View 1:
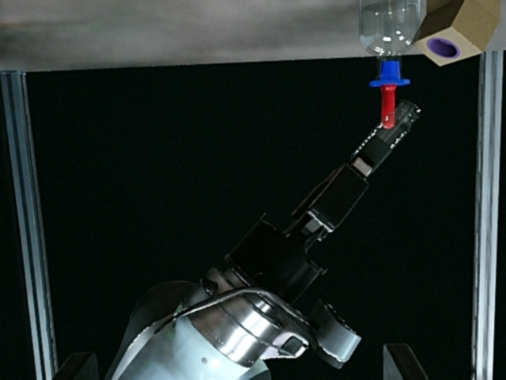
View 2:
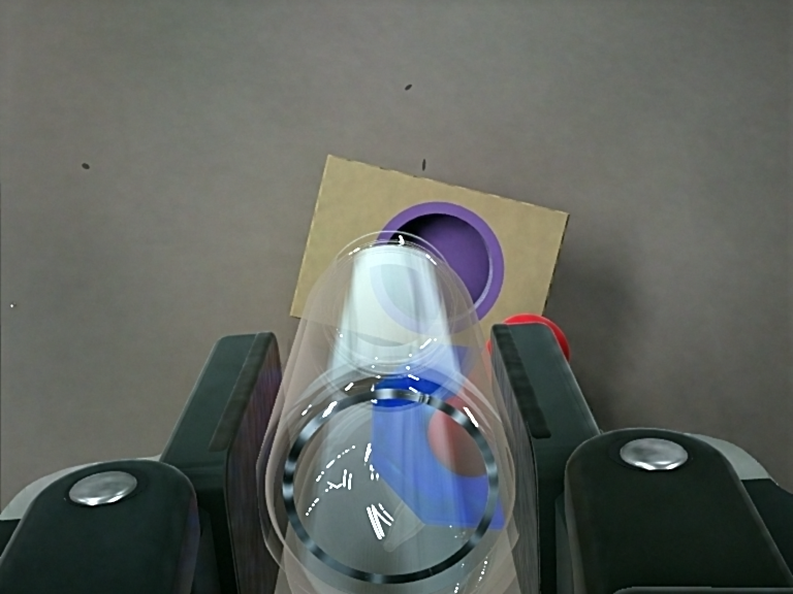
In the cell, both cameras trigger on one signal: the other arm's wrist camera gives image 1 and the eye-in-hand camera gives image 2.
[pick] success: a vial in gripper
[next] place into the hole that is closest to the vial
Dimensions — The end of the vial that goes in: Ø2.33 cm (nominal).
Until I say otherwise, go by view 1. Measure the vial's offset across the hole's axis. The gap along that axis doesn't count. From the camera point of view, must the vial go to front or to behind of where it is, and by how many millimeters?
To behind, 8.1 mm
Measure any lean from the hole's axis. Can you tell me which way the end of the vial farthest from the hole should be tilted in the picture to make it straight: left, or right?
Right
